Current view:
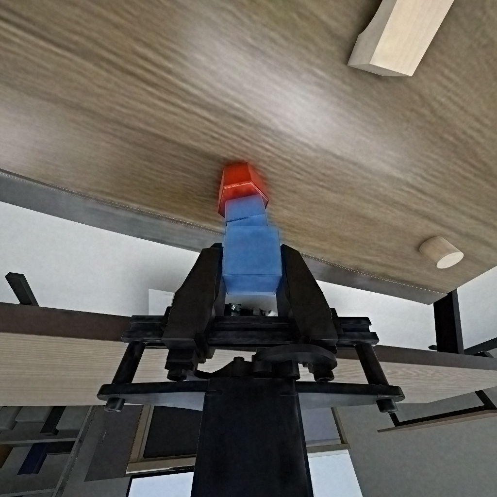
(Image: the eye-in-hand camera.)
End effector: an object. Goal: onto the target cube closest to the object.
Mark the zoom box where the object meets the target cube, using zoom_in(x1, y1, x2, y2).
zoom_in(180, 150, 320, 290)
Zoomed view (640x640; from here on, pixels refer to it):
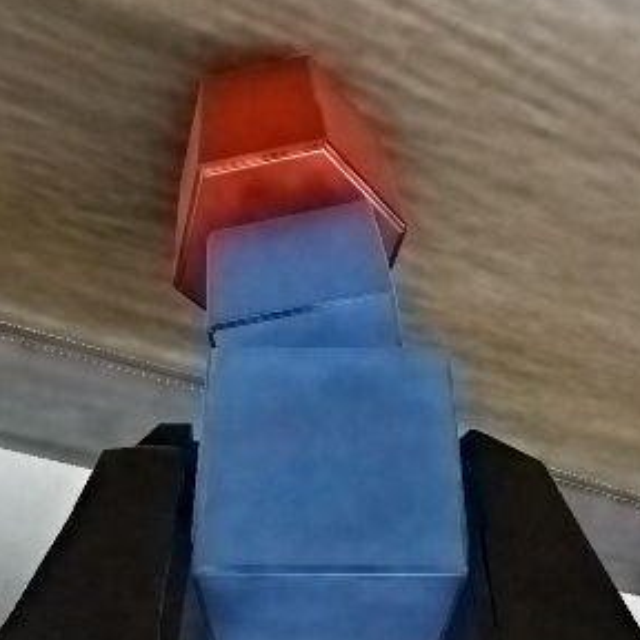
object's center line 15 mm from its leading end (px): [326, 514]

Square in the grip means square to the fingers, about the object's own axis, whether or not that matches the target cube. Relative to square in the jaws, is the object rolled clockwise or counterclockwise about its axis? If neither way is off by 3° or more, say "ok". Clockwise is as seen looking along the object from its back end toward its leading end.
ok
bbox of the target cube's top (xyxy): [201, 288, 418, 473]

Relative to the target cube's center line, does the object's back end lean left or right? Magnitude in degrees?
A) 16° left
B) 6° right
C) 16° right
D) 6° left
D

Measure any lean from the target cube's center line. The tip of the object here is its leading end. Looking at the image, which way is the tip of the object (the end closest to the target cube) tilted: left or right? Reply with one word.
right

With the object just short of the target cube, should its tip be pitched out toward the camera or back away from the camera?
Back away from the camera

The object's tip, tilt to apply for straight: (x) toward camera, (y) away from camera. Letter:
y
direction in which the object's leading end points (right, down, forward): [0.01, -0.86, 0.52]
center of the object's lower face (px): [326, 414]

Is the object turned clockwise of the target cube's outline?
Yes.
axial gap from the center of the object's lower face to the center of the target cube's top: 16.2 mm

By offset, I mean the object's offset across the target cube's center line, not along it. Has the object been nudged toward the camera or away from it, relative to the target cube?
Toward it

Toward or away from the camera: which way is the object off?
Toward the camera
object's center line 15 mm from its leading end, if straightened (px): [337, 492]
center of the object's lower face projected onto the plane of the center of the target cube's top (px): [317, 344]
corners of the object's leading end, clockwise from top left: [205, 345], [451, 346], [424, 469], [225, 468]
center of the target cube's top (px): [317, 388]

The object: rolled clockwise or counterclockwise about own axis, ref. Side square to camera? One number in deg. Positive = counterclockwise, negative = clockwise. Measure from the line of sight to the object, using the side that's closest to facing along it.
-1
